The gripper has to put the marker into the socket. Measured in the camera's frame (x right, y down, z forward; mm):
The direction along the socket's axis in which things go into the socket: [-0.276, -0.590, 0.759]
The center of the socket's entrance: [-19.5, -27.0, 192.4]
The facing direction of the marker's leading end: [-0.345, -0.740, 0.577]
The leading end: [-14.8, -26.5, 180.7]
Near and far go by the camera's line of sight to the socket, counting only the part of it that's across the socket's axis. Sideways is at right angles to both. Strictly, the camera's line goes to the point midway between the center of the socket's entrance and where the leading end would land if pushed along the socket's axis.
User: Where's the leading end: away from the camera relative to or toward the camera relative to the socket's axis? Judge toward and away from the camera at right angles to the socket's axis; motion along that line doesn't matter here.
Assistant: Toward
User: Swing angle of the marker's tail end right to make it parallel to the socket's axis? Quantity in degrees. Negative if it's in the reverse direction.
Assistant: -1
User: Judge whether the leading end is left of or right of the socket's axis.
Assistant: Right
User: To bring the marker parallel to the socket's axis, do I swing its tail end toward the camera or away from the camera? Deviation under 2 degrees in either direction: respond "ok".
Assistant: Toward
